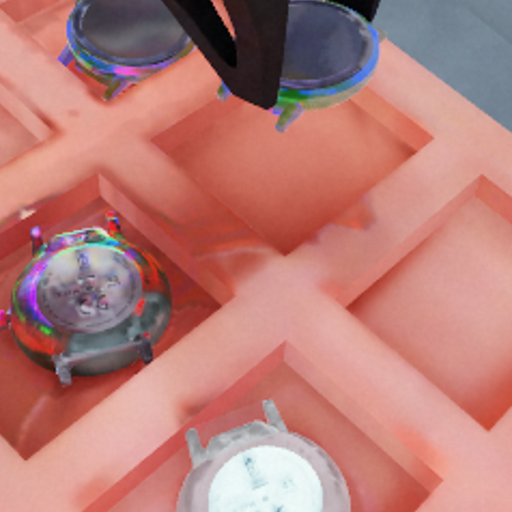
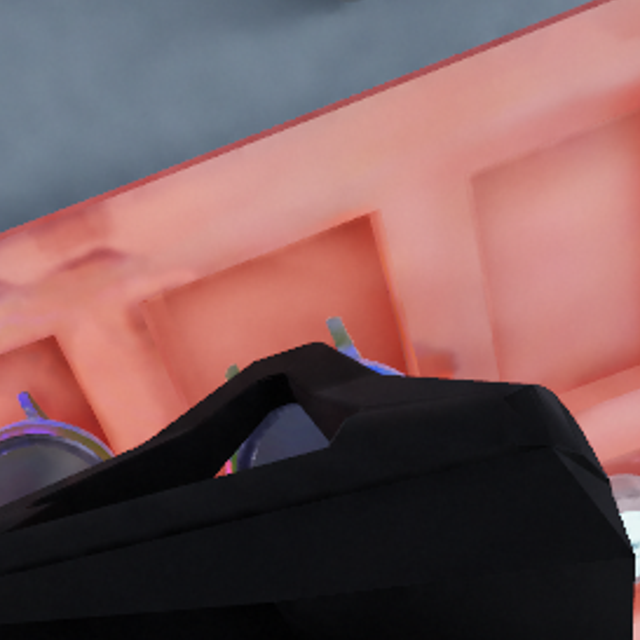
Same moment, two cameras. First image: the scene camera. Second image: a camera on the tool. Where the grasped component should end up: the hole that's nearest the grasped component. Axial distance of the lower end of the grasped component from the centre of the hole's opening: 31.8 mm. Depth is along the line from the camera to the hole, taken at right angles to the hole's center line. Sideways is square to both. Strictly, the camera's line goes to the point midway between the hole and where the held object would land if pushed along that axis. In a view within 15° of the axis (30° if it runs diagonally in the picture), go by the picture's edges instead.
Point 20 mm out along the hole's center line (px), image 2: (317, 421)
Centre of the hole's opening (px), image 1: (296, 139)
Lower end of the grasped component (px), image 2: (332, 444)
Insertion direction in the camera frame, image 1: [-0.18, 0.63, 0.75]
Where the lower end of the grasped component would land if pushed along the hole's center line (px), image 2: (304, 390)
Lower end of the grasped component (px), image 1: (305, 70)
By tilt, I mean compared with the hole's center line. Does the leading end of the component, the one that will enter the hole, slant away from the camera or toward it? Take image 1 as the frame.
toward
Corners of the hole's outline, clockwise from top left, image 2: (133, 303), (381, 206), (441, 462), (237, 536)
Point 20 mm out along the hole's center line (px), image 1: (301, 96)
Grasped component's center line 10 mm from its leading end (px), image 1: (304, 44)
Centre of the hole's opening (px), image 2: (301, 390)
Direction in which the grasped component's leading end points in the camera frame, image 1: [-0.07, 0.69, 0.72]
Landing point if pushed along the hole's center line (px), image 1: (297, 141)
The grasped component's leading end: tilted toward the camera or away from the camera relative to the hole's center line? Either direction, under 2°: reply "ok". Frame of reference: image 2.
ok
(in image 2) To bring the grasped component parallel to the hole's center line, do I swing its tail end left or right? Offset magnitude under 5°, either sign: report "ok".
Right
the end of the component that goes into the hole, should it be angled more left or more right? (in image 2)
left
